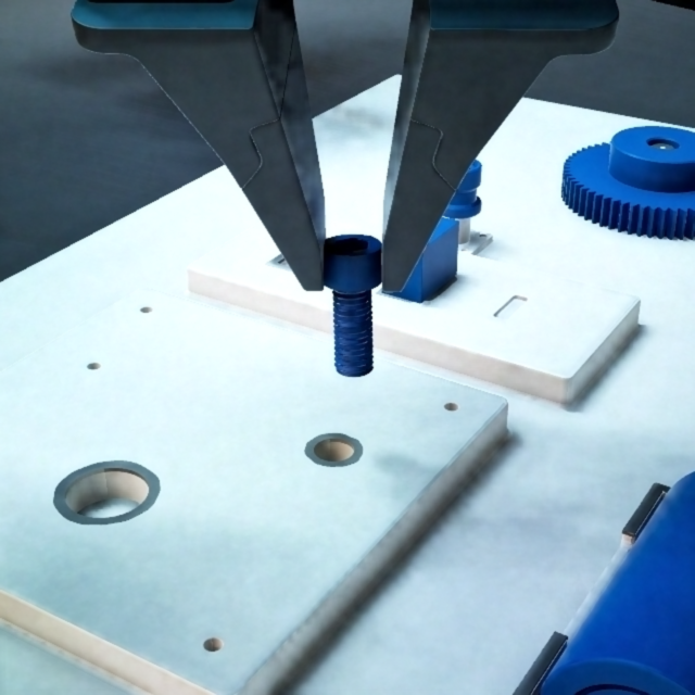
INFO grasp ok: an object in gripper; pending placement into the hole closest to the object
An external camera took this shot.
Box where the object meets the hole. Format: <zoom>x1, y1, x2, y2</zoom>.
<zoom>220, 170, 520, 470</zoom>
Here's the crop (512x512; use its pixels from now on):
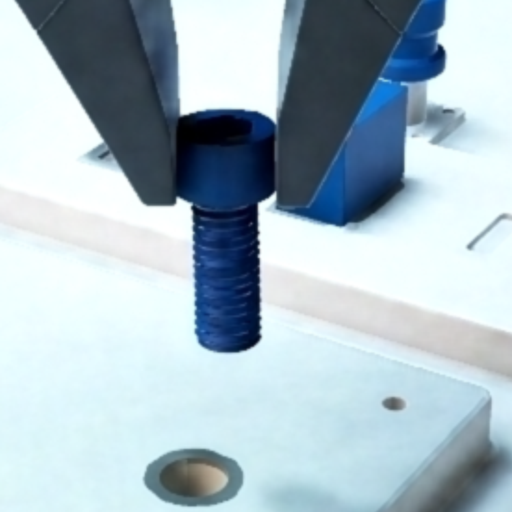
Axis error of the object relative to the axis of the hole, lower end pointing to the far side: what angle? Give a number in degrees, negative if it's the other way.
-5
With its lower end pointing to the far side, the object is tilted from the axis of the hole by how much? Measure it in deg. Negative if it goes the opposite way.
-5
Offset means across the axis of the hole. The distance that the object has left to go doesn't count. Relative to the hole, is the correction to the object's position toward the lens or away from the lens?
Toward the lens
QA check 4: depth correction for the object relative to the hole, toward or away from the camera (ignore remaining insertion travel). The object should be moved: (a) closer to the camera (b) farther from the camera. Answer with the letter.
a
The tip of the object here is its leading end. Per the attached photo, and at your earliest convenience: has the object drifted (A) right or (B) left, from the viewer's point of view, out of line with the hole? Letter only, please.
A
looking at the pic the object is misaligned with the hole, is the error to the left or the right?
to the right
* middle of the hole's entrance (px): (193, 477)
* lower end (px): (228, 338)
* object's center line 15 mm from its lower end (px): (226, 227)
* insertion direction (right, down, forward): [0.00, 0.87, 0.50]
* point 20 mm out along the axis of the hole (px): (192, 342)
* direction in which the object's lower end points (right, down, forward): [0.02, 0.90, 0.43]
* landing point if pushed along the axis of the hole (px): (228, 463)
